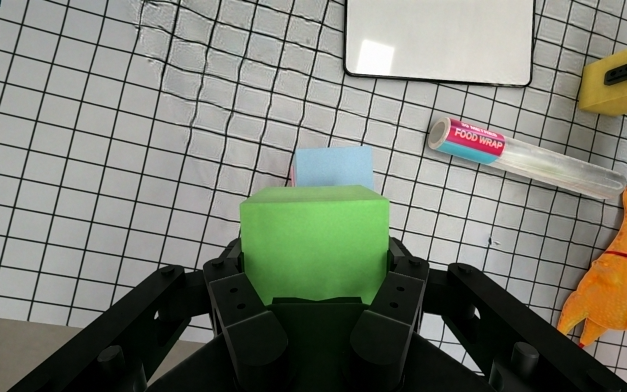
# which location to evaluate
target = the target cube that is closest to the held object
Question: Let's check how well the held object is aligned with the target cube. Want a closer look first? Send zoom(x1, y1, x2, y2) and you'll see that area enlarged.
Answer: zoom(150, 90, 430, 370)
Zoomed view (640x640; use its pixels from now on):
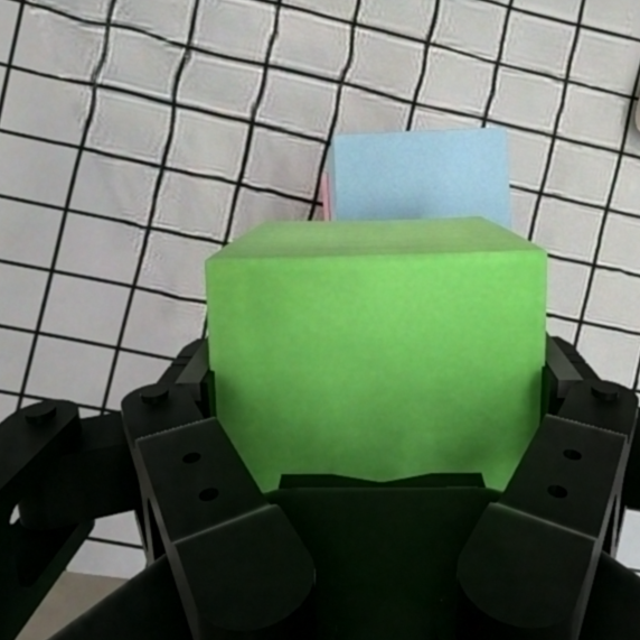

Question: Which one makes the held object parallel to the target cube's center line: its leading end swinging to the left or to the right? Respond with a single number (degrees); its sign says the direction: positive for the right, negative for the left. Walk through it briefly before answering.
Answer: Leading end at (374,321)
50 mm back along its center line: (378,377)
If it were straight, that would be at (397,354)
The difference has a component of 19.0 px to the left
At about 3.93 px/mm, that's 19.0 / 3.93 = 4.8 mm
Its back end leans asin(4.8 / 50) = 6° that way, so its leading end points to the right
Answer: -6

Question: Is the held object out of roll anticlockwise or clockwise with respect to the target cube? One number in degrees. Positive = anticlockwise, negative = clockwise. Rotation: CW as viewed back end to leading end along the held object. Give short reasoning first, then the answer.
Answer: Across its leading end, its midline runs from (268,323) to (481,318)
Matched to the target cube, that would run from (268,327) to (481,314)
So it's rolled about 2° clockwise
Answer: -2

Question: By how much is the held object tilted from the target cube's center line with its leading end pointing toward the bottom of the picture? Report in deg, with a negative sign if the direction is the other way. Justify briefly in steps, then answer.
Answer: Leading end at (374,321)
50 mm back along its center line: (378,377)
If it were straight, that would be at (397,354)
The difference has a component of 23.5 px toward the bottom of the picture
At about 3.95 px/mm, that's 23.5 / 3.95 = 5.9 mm
Its back end leans asin(5.9 / 50) = 7° that way, so its leading end points toward the top of the picture
Answer: -7

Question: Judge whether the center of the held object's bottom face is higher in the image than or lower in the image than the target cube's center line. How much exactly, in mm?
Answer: Lower, 34.1 mm

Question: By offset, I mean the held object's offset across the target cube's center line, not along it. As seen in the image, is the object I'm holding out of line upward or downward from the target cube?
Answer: downward
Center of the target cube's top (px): (426,221)
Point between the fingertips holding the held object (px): (377,351)
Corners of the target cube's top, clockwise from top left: (330,133), (507,125), (517,304), (342,318)
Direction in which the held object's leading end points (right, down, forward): [-0.02, -0.15, 0.99]
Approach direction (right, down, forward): [-0.11, -0.03, 0.99]

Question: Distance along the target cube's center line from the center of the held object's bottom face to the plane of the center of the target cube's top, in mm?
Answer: Unclear from nearly end-on: probably 16 to 39 mm. A side view would help.
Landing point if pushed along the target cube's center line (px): (365,308)
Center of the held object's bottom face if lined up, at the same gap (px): (444,220)
